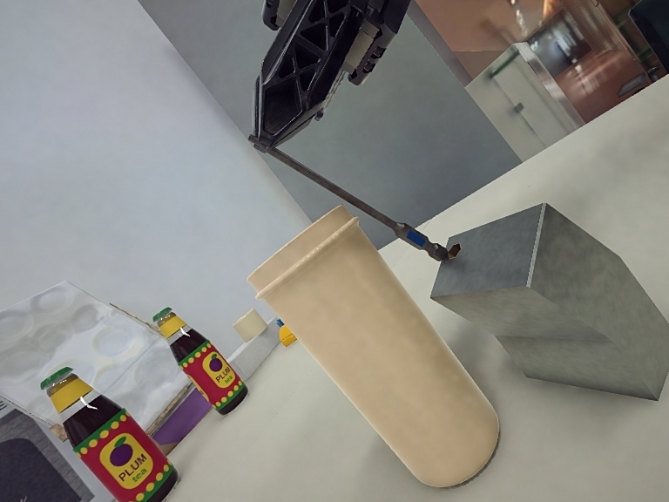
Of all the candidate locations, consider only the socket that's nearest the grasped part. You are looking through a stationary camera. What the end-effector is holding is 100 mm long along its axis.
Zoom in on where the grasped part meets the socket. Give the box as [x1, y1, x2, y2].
[370, 210, 480, 320]
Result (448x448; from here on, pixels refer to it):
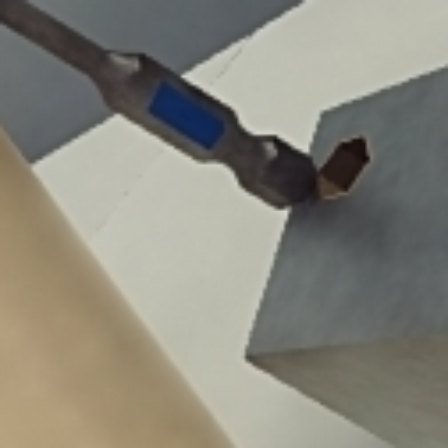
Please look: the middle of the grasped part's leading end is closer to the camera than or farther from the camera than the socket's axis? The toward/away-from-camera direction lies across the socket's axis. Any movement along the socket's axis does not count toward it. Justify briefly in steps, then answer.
Leading end at (300, 187), socket at (342, 167)
Gap along the axis ≈ 0.5 mm
Pushed straight in, it lands at (304, 190)
Its miss has a component of 18.4 px farther from the camera
Scale that way ≈ 4.7 px/mm
Offset = 18.4 / 4.7 = 3.9 mm
Final answer: Farther
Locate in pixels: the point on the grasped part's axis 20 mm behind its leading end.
(160, 102)
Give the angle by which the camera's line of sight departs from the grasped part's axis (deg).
60
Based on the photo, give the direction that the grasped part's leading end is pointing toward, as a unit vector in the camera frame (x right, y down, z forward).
[0.85, 0.48, 0.21]
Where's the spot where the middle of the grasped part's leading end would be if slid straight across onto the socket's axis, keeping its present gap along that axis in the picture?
(339, 165)
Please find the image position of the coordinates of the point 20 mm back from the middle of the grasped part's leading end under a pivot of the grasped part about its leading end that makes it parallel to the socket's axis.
(161, 101)
